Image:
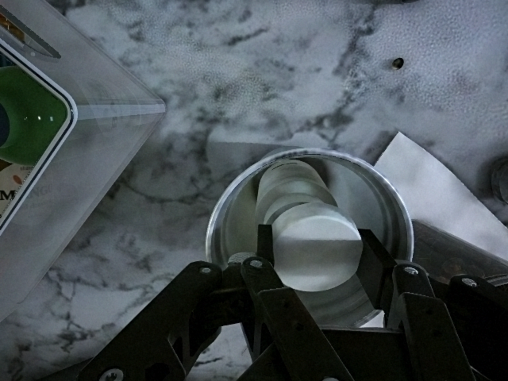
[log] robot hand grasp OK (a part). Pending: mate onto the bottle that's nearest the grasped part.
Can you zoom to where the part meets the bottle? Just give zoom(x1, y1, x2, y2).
zoom(220, 160, 410, 350)
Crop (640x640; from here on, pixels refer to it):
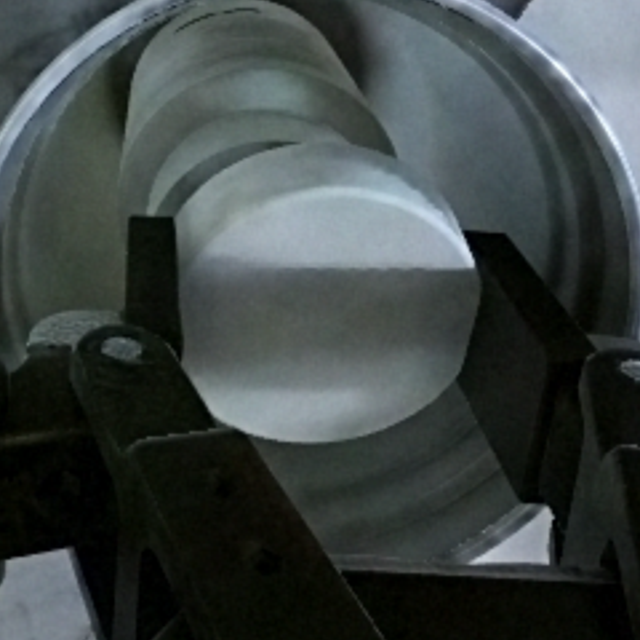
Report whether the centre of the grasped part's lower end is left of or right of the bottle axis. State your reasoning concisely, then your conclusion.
Leading end at (308, 272), bottle at (270, 261)
Gap along the axis ≈ 6.0 mm
Pushed straight on, it lands at (303, 256)
Its miss has a component of 33.6 px right
Scale that way ≈ 6.27 px/mm
Offset = 33.6 / 6.27 = 5.4 mm
=> right
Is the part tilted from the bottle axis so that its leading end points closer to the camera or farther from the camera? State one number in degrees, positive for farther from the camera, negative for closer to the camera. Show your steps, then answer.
Leading end at (308, 272)
10 mm back along its center line: (318, 313)
If it were straight, that would be at (317, 301)
The difference has a component of 12.8 px farther from the camera
At about 6.24 px/mm, that's 12.8 / 6.24 = 2.1 mm
Its tail end leans asin(2.1 / 10) = 12° that way, so its leading end points closer to the camera
=> -12
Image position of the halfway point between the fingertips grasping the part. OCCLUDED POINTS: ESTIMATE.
(306, 276)
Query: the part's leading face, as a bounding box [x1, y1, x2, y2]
[157, 140, 461, 388]
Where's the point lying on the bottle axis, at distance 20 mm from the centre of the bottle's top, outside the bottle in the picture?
(283, 319)
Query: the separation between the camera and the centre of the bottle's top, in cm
17.6 cm
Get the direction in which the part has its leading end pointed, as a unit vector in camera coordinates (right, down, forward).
[0.01, -0.46, 0.89]
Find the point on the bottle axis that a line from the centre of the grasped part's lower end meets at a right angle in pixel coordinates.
(273, 277)
